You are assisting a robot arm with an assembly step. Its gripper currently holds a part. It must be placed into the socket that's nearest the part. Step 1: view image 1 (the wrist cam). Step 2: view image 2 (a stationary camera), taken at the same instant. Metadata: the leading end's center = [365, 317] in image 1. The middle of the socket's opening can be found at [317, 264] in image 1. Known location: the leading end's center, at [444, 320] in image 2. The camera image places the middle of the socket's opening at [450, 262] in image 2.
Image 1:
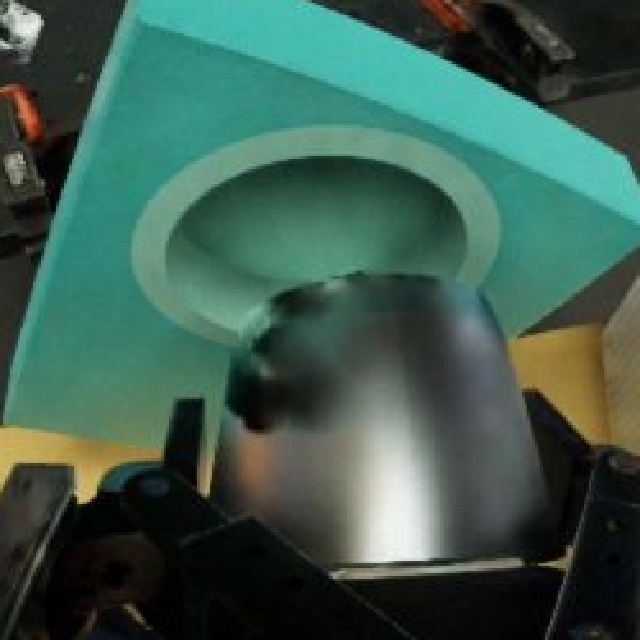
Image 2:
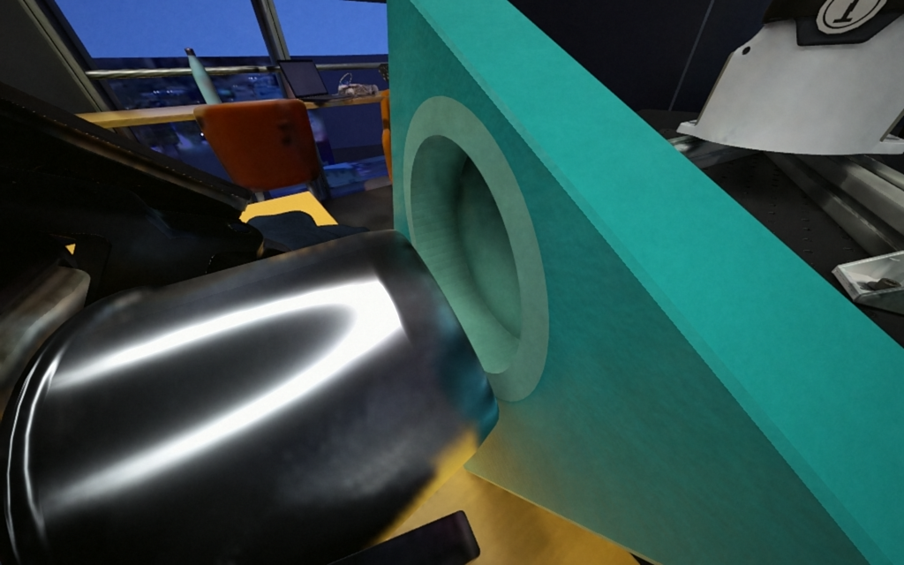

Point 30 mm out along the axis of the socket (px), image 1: [328, 388]
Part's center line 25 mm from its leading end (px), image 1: [373, 426]
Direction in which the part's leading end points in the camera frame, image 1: [0.00, -0.96, 0.28]
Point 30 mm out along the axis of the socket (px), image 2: [345, 293]
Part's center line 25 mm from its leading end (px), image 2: [362, 366]
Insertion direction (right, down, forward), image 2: [0.90, -0.29, 0.33]
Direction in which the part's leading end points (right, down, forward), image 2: [0.87, -0.46, 0.18]
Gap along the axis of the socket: 7.4 mm
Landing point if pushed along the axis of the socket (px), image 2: [467, 311]
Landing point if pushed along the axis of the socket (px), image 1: [362, 290]
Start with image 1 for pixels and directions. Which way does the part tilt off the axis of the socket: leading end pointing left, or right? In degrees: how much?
2 degrees right
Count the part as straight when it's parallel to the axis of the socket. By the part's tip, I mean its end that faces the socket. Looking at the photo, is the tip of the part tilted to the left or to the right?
To the right.
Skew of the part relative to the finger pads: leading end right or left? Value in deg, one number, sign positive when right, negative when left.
0
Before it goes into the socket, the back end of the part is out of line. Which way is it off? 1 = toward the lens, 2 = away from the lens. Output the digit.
2
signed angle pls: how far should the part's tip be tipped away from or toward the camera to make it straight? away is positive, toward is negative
+13°
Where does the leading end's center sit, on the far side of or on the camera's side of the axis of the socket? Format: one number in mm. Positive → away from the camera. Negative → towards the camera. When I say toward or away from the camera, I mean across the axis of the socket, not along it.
12.1
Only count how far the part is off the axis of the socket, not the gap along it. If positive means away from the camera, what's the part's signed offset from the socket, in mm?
+12.1 mm
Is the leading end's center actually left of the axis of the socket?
No
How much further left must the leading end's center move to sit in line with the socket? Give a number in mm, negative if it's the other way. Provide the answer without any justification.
9.4
